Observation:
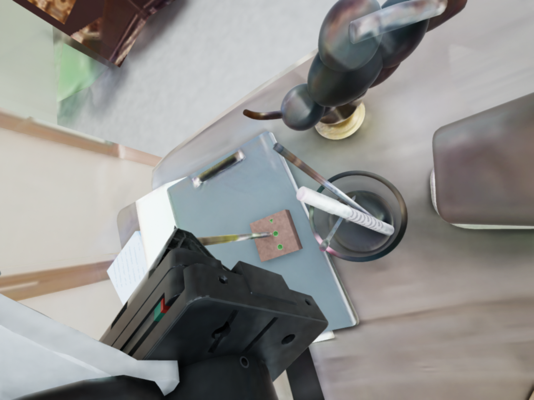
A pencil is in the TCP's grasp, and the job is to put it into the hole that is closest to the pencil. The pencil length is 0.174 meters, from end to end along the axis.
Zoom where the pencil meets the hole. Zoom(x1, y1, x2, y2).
zoom(220, 210, 320, 310)
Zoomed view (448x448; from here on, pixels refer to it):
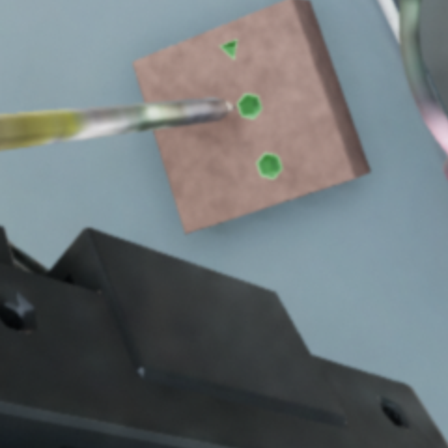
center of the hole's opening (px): (249, 106)
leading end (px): (235, 107)
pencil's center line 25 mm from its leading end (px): (202, 110)
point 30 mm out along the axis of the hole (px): (212, 111)
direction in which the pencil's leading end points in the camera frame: [0.40, 0.10, 0.91]
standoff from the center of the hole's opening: 7.8 mm
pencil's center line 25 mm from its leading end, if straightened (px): (202, 111)
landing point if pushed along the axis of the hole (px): (244, 105)
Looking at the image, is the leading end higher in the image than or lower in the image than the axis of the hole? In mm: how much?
0.3 mm higher
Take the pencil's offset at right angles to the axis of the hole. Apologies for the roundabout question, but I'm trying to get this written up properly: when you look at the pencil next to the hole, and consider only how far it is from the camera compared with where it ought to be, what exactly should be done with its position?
Move it closer to the camera
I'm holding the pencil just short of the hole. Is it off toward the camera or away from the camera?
It's off away from the camera.
